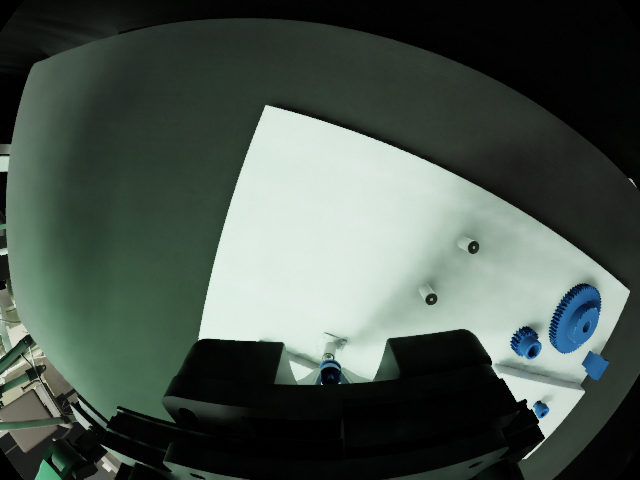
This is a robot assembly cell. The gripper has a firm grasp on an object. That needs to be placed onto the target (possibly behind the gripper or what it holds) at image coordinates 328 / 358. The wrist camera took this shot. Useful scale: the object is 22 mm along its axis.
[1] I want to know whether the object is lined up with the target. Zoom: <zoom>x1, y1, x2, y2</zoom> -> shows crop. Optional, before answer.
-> <zoom>280, 330, 380, 430</zoom>
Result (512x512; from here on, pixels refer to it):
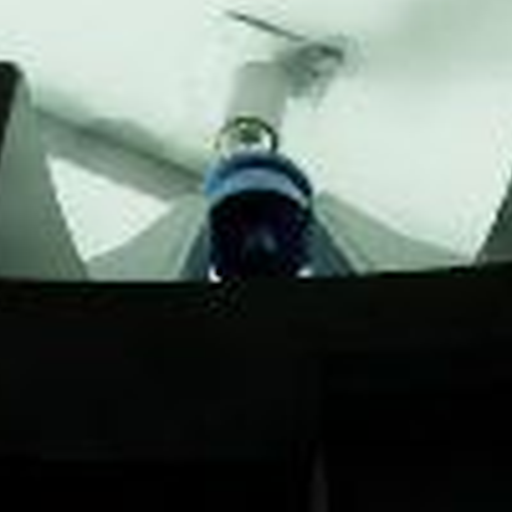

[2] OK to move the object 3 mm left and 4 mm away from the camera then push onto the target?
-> Not yet. That move goes the wrong way. Swing the object's tail end 4° left and 19° away from the camera, pivoting on its leading end. Shift the object 3 mm left and 4 mm towards the camera. Then slide it straight on.

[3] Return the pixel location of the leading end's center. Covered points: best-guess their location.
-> [257, 200]

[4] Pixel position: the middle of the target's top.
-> [247, 145]

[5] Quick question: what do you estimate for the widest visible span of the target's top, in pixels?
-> 65 px

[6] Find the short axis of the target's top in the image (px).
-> 51 px

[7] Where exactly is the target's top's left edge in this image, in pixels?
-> [214, 139]

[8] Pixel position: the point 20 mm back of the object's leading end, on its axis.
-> [259, 255]

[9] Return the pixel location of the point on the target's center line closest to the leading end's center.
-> [240, 175]

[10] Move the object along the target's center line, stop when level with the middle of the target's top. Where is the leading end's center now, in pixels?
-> [263, 171]
